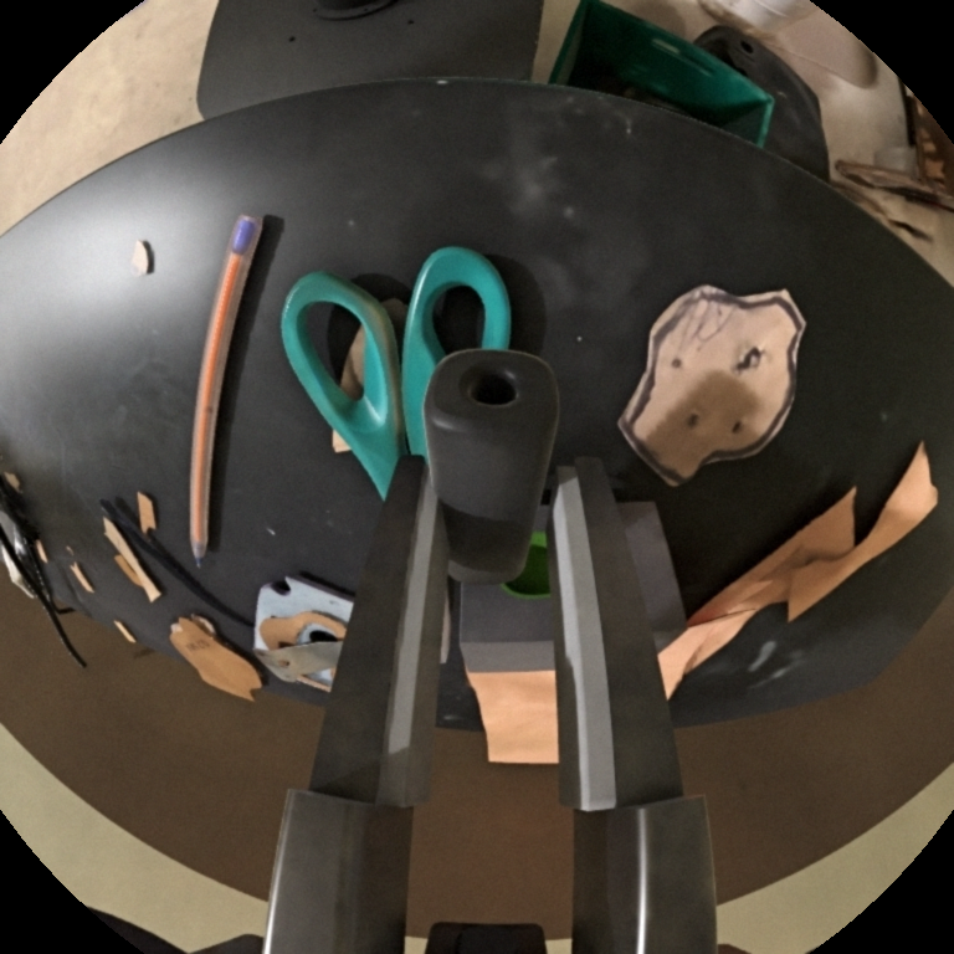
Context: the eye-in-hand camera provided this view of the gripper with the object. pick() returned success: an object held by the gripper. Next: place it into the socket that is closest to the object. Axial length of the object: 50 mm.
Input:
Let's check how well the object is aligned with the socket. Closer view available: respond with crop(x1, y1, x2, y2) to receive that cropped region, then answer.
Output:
crop(230, 230, 710, 710)
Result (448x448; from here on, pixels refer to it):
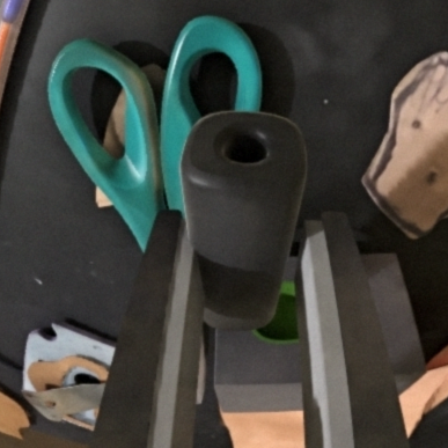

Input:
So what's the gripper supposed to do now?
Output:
Swing the object's rear end 4.3° left and 5.4° to the far side, pivoting on its leading end. Move the object 13.1 mm right and 6.6 mm to the far side. Then guide it straight in.

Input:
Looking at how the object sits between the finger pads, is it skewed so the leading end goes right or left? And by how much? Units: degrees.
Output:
2.7° left
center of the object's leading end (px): [237, 298]
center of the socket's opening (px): [287, 311]
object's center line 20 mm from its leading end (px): [241, 256]
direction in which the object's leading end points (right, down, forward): [-0.02, 0.57, 0.82]
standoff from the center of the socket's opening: 16.9 mm
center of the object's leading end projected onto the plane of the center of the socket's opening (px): [239, 329]
